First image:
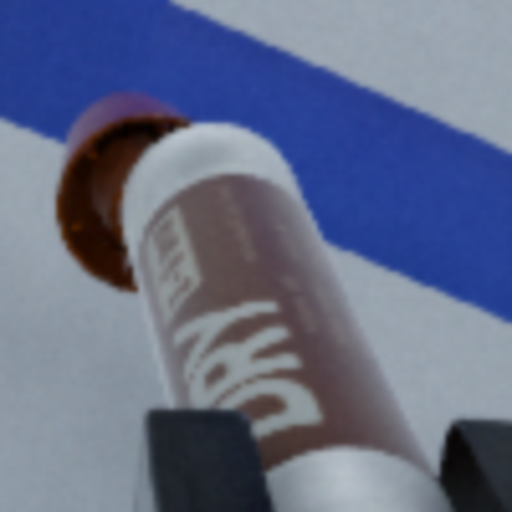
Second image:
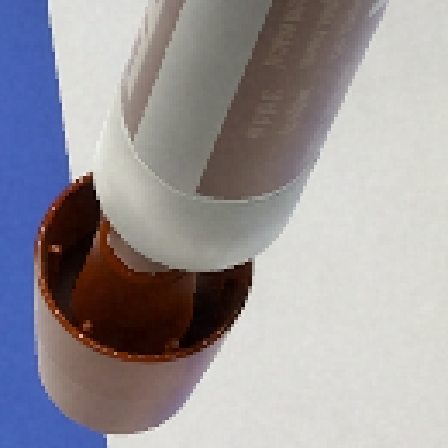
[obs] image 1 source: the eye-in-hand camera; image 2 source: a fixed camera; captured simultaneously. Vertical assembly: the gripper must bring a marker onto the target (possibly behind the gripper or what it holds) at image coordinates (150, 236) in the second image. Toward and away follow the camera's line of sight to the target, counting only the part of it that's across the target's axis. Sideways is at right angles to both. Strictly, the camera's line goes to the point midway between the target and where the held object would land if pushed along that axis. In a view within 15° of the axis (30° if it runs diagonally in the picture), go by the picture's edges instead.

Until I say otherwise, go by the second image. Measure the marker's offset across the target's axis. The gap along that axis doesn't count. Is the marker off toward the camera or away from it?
away
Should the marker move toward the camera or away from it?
toward
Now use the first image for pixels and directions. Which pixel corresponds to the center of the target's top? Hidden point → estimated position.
x=152, y=217
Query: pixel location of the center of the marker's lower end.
x=208, y=207
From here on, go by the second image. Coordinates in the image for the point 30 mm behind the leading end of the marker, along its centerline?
x=250, y=41
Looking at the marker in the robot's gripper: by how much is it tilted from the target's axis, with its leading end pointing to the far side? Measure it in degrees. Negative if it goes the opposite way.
+3
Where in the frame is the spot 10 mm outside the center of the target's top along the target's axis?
x=163, y=188
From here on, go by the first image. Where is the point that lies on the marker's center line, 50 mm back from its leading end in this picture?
x=276, y=394
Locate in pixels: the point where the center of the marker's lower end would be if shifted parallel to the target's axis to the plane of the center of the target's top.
x=204, y=199
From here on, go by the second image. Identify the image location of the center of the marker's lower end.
x=195, y=176
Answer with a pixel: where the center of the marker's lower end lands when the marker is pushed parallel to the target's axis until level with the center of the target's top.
x=191, y=192
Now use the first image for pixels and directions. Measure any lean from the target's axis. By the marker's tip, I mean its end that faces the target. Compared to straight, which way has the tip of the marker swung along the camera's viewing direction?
Toward the camera
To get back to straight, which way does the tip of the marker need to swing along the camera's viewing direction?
Away from the camera
